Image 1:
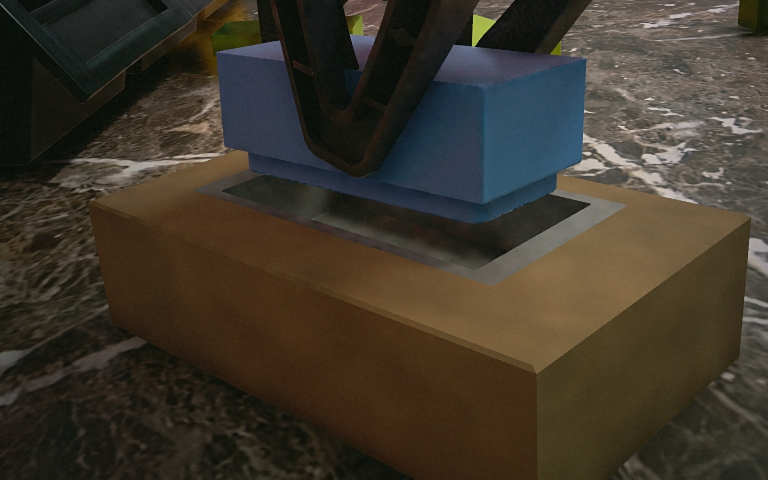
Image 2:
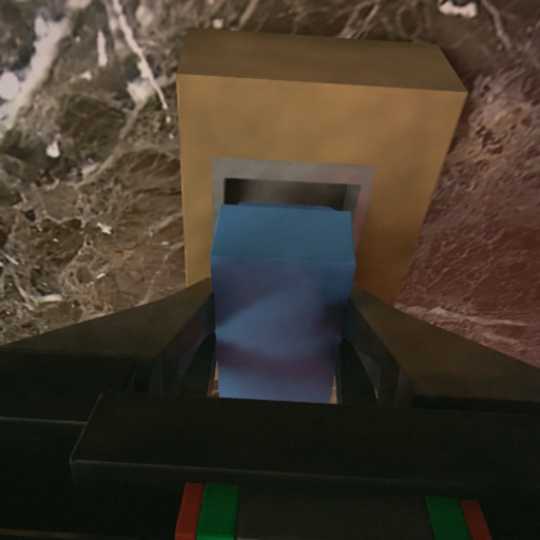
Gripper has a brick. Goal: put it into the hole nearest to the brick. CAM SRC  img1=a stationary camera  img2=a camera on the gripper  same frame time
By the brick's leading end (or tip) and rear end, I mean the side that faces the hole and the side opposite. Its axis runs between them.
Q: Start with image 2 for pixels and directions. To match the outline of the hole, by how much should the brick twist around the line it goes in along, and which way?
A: Clockwise, 3°.
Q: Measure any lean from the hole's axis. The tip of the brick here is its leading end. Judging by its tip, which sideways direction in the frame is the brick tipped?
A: Right
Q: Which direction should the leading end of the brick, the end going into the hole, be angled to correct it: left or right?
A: left
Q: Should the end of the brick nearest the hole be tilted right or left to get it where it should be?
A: left
